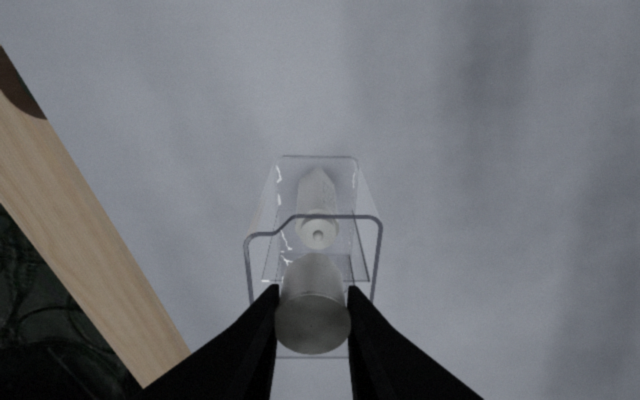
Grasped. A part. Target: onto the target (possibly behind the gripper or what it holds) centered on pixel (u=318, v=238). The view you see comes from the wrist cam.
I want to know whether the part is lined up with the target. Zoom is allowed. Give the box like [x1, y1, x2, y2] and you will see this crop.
[200, 170, 390, 360]
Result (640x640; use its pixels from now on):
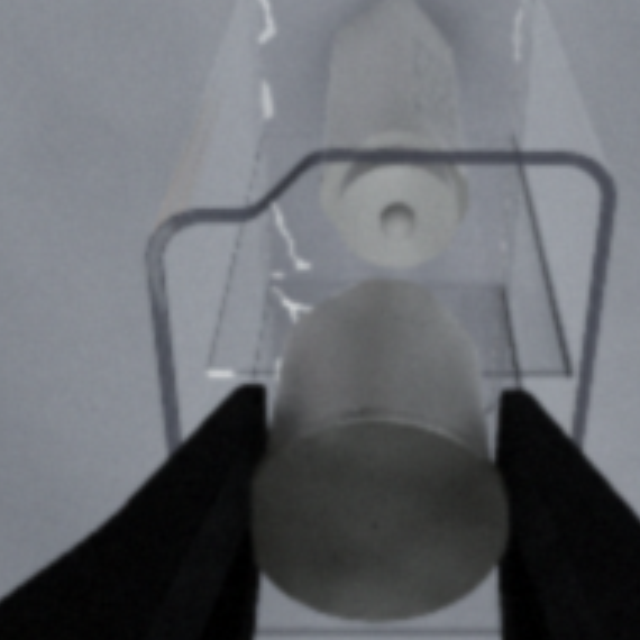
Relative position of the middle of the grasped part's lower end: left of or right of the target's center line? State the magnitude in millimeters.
Left, 2 mm
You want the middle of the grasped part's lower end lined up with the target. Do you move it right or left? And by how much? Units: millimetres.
Right, 2 mm
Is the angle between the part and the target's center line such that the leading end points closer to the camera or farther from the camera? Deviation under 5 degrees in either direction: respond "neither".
neither
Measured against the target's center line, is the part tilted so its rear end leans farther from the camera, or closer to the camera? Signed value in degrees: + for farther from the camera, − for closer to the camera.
-4
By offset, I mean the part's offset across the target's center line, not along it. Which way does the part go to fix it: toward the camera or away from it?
Away from the camera, 3 mm.
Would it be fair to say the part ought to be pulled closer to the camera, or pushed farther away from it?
pushed
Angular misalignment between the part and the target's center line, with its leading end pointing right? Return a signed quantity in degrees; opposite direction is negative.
0
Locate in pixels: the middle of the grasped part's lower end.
(380, 361)
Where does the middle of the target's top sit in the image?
(397, 231)
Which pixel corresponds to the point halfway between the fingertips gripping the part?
(382, 430)
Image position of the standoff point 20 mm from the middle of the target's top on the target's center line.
(398, 315)
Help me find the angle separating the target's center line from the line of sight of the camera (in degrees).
34 degrees
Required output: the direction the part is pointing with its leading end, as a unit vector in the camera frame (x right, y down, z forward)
[-0.01, -0.39, 0.92]
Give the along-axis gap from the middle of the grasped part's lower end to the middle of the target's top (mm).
33 mm
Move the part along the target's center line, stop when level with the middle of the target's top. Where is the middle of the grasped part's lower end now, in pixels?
(382, 213)
